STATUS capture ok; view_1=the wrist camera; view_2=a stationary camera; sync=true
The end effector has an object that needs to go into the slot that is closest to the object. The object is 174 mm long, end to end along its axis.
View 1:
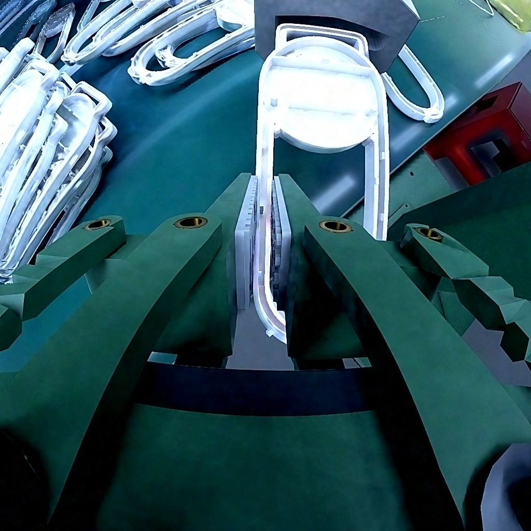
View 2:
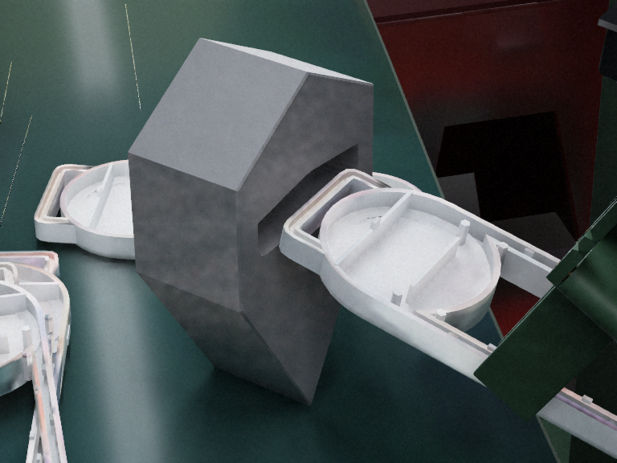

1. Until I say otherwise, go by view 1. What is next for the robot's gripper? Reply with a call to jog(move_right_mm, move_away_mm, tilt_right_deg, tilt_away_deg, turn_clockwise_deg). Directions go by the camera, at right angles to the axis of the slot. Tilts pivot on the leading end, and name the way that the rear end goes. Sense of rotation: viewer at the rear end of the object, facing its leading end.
jog(6.7, 2.9, 1, -12, 0)

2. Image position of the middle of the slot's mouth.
(332, 30)

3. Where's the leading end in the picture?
(320, 32)

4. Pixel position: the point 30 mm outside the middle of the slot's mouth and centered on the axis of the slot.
(336, 63)

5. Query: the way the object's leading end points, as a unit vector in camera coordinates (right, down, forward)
[0.03, -0.98, -0.19]

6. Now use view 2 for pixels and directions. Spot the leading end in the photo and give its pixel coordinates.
(311, 207)

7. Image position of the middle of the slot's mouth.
(309, 195)

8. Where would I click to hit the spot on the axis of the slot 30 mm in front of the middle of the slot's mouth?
(381, 220)

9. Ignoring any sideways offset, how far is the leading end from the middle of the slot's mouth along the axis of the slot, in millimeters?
6 mm

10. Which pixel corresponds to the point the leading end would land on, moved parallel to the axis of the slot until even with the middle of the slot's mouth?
(298, 202)

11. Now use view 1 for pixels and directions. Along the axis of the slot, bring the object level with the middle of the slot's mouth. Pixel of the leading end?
(320, 26)
